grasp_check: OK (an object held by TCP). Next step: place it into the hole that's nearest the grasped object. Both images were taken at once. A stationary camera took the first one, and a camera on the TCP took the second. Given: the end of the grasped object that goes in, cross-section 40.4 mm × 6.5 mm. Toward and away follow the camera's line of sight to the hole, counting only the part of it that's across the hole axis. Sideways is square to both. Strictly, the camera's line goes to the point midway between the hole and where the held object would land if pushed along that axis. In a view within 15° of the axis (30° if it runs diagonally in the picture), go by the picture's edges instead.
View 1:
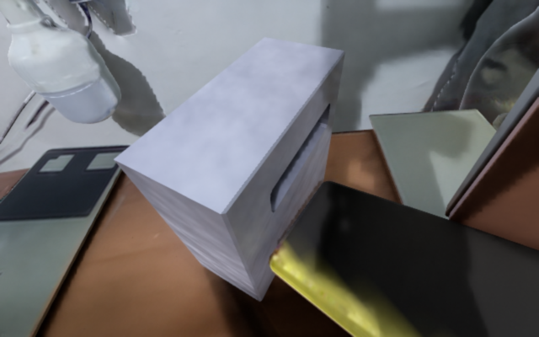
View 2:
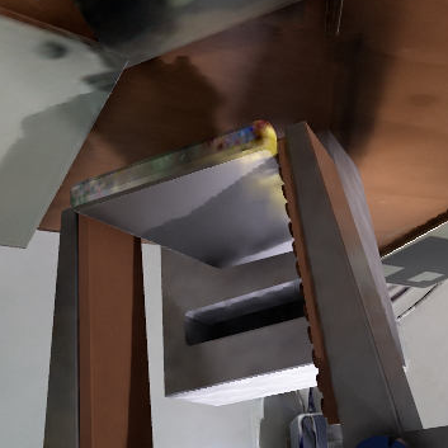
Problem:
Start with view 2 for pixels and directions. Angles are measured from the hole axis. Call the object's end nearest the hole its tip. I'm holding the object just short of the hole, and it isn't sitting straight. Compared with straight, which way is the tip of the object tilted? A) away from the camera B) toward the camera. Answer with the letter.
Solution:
A
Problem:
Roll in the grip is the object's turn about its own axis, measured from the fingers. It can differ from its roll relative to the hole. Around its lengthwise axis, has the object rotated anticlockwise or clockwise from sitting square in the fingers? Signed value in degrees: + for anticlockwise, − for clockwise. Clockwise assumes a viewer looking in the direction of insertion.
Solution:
-0.2
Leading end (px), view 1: (297, 219)
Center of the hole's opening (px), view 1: (304, 152)
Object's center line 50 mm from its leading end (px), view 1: (473, 310)
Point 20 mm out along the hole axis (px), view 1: (364, 173)
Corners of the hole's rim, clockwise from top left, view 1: (331, 100), (327, 125), (272, 215), (269, 193)
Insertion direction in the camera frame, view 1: [-0.87, -0.34, 0.36]
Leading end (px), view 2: (272, 247)
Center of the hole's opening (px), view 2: (243, 313)
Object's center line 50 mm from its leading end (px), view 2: (197, 192)
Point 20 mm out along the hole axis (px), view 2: (208, 297)
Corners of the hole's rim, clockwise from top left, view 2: (183, 312), (306, 276), (313, 314), (185, 347)
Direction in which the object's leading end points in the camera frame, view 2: [0.39, 0.30, 0.87]
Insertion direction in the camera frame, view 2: [0.50, 0.37, 0.78]
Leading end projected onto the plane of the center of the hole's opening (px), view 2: (280, 252)
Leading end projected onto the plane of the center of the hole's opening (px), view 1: (284, 213)
